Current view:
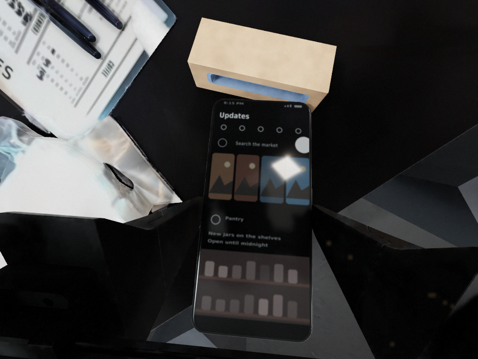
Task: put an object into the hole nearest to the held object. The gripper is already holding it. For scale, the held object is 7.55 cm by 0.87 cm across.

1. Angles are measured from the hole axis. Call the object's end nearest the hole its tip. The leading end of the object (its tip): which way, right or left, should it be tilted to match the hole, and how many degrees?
Right, 10°
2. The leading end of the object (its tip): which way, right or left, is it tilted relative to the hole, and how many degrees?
Left, 10°
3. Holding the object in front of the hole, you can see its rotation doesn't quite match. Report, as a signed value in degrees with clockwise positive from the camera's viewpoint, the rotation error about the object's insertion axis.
-2 degrees
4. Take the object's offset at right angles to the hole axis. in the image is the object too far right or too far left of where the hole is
too far right
